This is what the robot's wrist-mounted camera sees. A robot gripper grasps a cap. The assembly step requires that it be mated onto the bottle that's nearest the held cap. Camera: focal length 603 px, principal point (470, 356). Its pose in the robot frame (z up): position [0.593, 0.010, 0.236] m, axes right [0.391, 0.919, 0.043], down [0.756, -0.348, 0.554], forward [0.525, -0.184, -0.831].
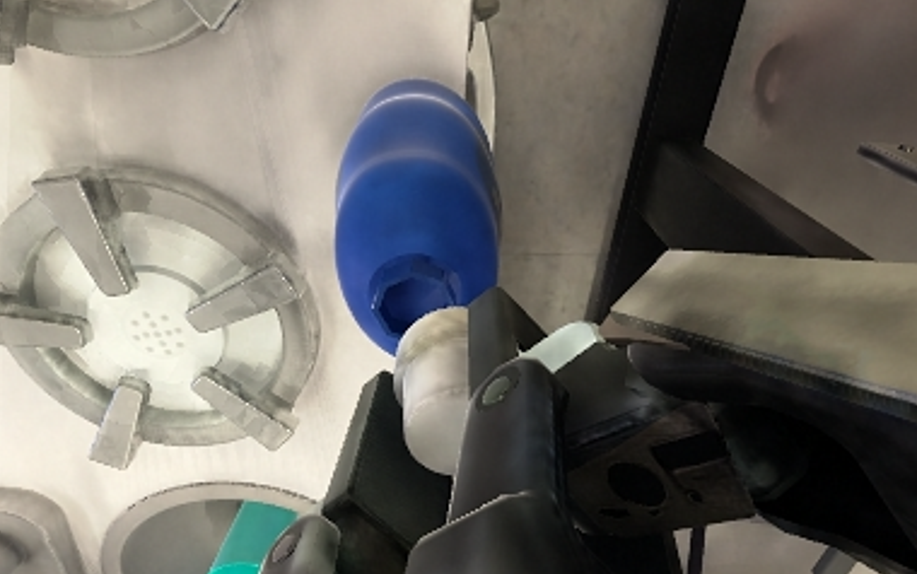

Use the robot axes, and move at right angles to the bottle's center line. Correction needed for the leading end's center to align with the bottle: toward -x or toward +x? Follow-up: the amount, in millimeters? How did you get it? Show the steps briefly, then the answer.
Move to the right ≈ -9.7 mm, along [0.43, 0.90, 0.00]
Move further from the camera ≈ 2.3 mm, along [0.90, -0.43, 0.00]
x: -9.7 × 0.43 + 2.3 × 0.9 = -2.1 mm
Final answer: 2.1 mm -x
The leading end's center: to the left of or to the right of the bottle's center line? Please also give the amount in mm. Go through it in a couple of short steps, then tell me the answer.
Leading end at (458, 360), bottle at (414, 309)
Gap along the axis ≈ 24.8 mm
Pushed straight on, it lands at (455, 301)
Its miss has a component of 41.3 px to the right
Scale that way ≈ 4.27 px/mm
Offset = 41.3 / 4.27 = 9.7 mm
Final answer: 9.7 mm right
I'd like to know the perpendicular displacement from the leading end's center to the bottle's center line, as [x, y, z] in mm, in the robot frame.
[-2.1, -9.7, 0.0]
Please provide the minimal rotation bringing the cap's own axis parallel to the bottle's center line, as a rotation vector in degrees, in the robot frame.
[0, 1, 0]
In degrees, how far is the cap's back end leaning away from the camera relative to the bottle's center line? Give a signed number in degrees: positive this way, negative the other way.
-1
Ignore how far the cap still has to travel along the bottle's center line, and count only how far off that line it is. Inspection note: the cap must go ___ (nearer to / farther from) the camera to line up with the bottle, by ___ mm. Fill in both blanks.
Farther from, 2.3 mm
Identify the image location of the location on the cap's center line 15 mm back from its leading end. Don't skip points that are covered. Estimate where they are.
(460, 406)
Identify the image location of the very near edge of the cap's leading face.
(460, 305)
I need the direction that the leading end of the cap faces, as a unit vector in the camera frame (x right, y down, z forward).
[-0.04, -0.54, 0.84]
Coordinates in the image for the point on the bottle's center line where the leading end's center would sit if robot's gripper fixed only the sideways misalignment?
(409, 369)
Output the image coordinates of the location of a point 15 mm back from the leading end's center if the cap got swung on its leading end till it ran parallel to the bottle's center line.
(460, 407)
